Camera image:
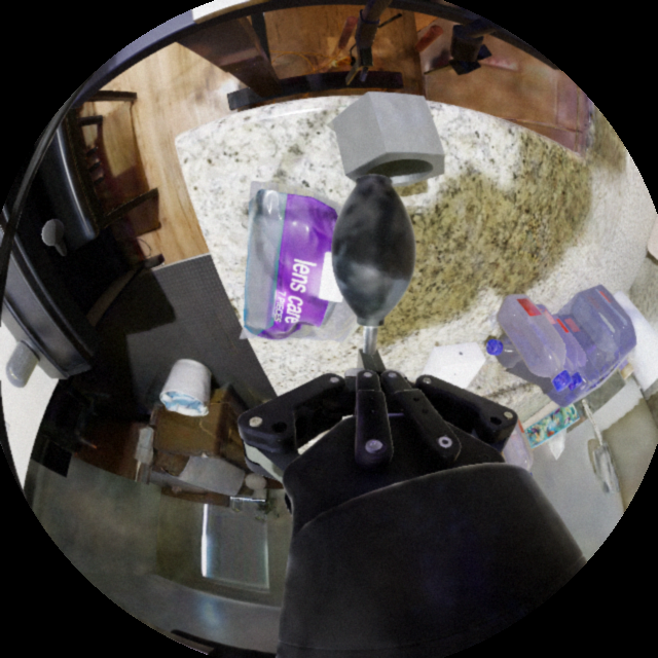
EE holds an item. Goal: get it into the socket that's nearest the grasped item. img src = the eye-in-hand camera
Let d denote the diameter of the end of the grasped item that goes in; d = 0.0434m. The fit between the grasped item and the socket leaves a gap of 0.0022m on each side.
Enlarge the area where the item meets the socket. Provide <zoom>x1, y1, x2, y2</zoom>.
<zoom>220, 110, 540, 430</zoom>
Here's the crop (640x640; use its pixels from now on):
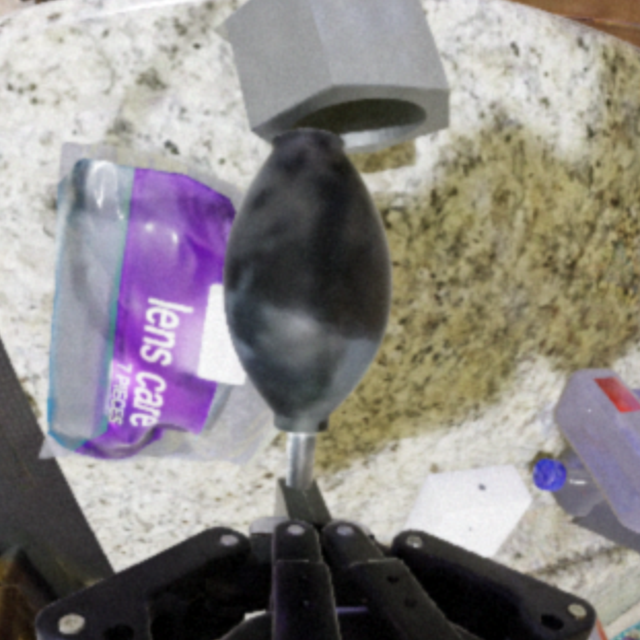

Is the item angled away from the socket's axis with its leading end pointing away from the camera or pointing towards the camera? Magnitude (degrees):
4° away

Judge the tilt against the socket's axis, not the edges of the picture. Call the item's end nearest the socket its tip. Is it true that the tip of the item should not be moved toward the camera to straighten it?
No

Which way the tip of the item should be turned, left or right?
It should be turned to the left.

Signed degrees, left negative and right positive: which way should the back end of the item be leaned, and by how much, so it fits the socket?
+10°

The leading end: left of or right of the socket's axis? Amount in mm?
17.5 mm left

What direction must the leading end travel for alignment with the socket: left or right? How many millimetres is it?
17.5 mm right

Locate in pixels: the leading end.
(307, 141)

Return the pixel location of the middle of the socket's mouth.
(357, 125)

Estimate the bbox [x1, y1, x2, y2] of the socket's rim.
[288, 98, 426, 148]

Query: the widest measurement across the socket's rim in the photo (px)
140

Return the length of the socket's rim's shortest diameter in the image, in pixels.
46

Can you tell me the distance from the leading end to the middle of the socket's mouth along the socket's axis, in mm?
5.1

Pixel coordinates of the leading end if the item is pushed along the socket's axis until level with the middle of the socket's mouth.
(304, 127)

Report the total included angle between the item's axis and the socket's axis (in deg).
11
